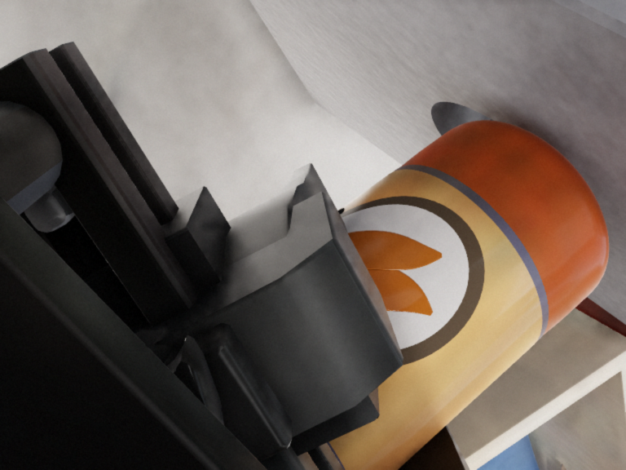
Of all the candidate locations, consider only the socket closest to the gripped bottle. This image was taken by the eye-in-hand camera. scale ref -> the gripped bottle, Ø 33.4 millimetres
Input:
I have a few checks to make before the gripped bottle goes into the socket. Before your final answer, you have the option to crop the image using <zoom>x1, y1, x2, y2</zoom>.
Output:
<zoom>256, 10, 626, 380</zoom>
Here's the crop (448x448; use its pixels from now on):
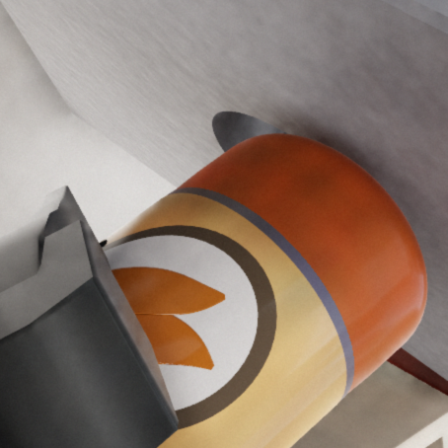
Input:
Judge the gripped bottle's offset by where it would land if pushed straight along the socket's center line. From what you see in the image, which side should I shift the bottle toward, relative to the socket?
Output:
The left
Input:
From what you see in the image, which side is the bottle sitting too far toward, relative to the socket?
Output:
The right
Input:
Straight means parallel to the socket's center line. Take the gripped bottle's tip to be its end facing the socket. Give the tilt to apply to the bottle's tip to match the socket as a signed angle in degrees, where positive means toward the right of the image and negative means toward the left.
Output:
-9°
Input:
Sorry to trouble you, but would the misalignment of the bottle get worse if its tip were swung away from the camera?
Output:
Yes
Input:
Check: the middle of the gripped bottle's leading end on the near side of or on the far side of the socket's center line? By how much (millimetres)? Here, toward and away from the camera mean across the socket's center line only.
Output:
14.1 mm to the near side
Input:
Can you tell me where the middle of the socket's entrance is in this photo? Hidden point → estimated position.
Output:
[302, 190]
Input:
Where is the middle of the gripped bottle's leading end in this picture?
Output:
[330, 231]
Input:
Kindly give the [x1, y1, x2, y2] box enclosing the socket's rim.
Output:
[212, 111, 402, 265]
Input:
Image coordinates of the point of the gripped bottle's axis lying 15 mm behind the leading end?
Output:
[251, 295]
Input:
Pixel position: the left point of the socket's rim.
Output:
[211, 120]
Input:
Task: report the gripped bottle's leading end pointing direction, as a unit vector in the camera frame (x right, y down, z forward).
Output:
[0.77, -0.55, 0.33]
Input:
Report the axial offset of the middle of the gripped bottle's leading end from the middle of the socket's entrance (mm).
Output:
6.2
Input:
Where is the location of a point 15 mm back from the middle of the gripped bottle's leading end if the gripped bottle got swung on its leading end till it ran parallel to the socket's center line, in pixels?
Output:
[257, 317]
